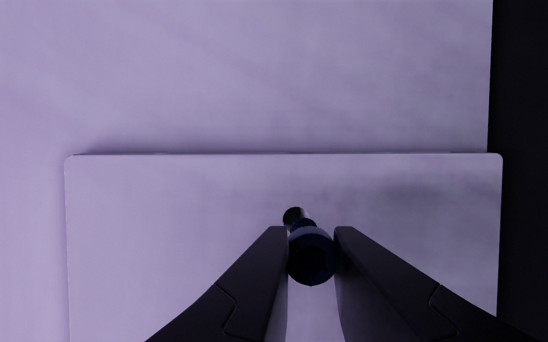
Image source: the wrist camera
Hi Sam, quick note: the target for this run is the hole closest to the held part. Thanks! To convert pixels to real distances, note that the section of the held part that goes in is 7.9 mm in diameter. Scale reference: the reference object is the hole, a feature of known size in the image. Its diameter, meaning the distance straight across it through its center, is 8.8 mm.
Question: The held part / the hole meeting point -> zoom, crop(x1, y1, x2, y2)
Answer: crop(240, 160, 350, 270)
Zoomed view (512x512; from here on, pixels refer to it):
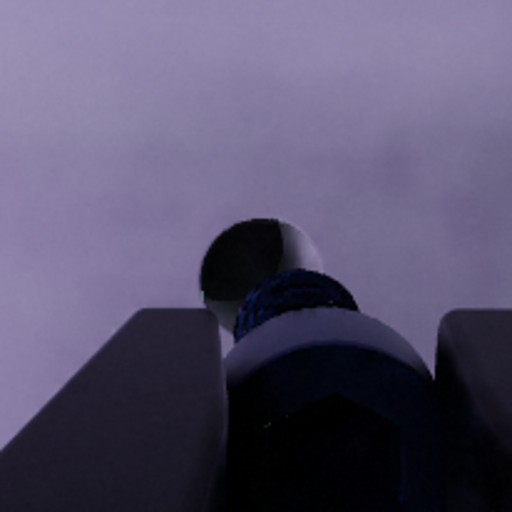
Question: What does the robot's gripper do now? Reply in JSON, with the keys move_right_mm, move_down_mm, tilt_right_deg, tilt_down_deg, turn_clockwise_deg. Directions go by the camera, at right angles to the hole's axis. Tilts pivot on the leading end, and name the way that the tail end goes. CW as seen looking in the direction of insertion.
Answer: {"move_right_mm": 2.6, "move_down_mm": 1.6, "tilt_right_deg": 8, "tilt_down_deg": -2, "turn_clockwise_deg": 0}
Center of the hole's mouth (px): (260, 278)
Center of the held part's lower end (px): (298, 330)
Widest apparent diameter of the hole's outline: 120 px
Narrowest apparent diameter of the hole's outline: 116 px
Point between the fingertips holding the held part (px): (304, 405)
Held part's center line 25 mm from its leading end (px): (329, 449)
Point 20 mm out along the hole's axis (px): (319, 336)
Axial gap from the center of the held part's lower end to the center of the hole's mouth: 25.7 mm
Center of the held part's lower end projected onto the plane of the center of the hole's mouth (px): (226, 257)
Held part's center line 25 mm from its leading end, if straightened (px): (400, 435)
